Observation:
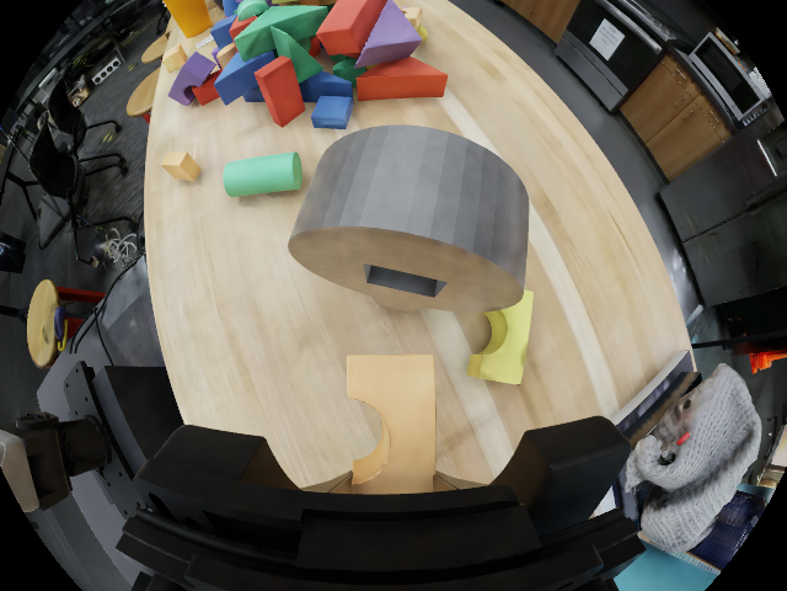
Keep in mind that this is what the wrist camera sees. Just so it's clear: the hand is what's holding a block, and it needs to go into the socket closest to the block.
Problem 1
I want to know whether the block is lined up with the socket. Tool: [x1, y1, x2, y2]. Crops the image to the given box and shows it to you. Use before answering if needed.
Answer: [170, 110, 570, 510]
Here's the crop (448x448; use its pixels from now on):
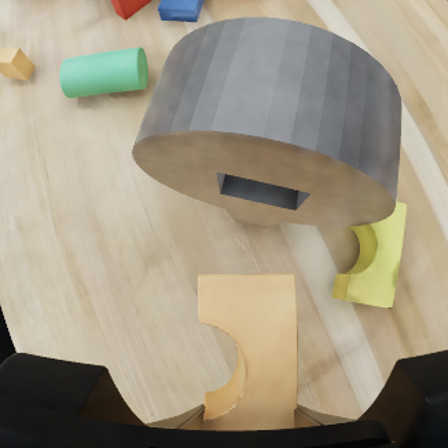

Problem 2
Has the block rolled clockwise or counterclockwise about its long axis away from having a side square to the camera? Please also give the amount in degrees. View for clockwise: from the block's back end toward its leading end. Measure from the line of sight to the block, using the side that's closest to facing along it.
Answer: clockwise, 5.9°

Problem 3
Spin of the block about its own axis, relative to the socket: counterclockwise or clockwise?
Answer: clockwise

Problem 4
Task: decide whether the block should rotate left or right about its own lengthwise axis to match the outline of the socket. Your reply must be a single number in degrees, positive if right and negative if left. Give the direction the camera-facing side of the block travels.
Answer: -4.5

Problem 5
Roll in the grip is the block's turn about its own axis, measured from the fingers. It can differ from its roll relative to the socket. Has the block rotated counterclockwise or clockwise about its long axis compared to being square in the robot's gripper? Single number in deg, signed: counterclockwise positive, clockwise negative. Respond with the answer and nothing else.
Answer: -5.7

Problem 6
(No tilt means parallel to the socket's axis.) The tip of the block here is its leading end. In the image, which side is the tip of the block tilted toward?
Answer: Left

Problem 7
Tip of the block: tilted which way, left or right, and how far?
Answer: 13.5° to the left

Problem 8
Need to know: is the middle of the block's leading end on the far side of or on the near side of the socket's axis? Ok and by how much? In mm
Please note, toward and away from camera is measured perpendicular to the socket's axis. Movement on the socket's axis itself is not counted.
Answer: Unclear from this view: somewhere between 2.0 mm to the near side and 9.0 mm to the far side. I'd look again from closer, or from another side.

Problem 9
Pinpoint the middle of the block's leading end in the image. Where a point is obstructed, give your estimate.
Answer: (243,274)

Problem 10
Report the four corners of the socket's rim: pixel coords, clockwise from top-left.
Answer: (215,171), (311,193), (295,210), (220,193)

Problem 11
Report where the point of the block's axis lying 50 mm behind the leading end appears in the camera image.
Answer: (245,385)

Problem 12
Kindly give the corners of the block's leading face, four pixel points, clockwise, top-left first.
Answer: (197,274), (296,272), (277,274), (200,275)

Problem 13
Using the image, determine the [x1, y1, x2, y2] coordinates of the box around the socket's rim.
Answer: [215, 171, 311, 210]

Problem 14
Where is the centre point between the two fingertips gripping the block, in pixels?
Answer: (245,410)

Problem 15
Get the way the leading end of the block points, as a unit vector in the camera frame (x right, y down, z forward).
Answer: [-0.02, -0.98, 0.21]

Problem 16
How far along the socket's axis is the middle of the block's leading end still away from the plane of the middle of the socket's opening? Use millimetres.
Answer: 37.0 mm

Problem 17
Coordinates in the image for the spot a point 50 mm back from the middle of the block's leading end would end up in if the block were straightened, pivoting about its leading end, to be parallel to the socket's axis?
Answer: (219,382)

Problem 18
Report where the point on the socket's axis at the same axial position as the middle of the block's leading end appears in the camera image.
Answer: (242,274)

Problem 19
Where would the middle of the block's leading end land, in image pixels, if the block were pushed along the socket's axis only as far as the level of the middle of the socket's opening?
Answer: (261,193)
